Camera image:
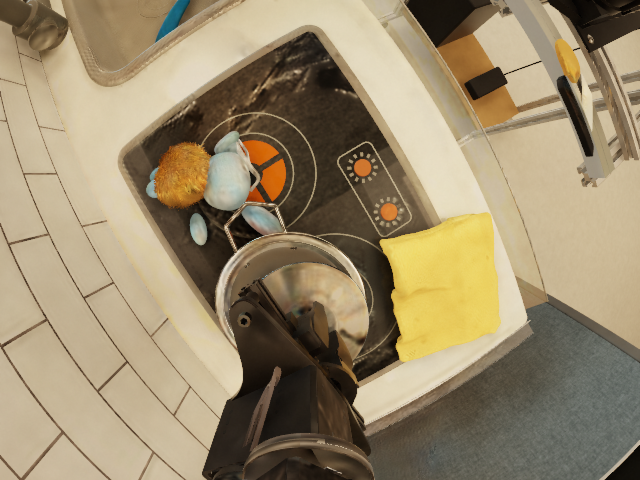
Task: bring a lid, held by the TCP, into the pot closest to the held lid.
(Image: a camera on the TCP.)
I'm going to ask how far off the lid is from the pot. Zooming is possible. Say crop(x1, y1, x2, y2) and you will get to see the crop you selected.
crop(170, 130, 460, 420)
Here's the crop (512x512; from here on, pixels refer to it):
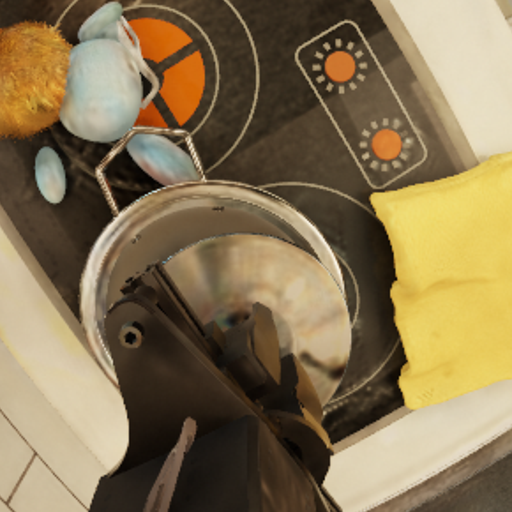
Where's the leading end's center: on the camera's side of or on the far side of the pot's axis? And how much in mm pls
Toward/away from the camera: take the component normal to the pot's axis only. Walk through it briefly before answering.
Leading end at (241, 348), pot at (211, 316)
Gap along the axis ≈ 15.2 mm
Pushed straight in, it lands at (241, 331)
Its miss has a component of 12.3 px away from the camera
Scale that way ≈ 2.42 px/mm
Offset = 12.3 / 2.42 = 5.1 mm
Answer: Far side, 5.1 mm
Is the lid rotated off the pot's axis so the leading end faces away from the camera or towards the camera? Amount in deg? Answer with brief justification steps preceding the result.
Leading end at (241, 348)
10 mm back along its center line: (246, 358)
If it were straight, that would be at (241, 361)
The difference has a component of 3.1 px towards the camera
At about 2.62 px/mm, that's 3.1 / 2.62 = 1.2 mm
Its rear end leans asin(1.2 / 10) = 7° that way, so its leading end points away from the camera
Answer: Away, 7°
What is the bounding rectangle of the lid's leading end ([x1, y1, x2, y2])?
[122, 232, 350, 450]
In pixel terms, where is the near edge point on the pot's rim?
(218, 200)
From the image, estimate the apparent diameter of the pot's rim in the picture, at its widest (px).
232 px
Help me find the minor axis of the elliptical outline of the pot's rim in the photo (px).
213 px
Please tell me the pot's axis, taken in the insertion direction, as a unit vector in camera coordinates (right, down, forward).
[-0.04, -0.17, 0.99]
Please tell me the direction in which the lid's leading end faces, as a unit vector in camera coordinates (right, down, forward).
[-0.23, -0.06, 0.97]
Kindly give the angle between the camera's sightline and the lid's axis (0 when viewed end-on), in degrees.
22°
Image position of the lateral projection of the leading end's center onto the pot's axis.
(209, 333)
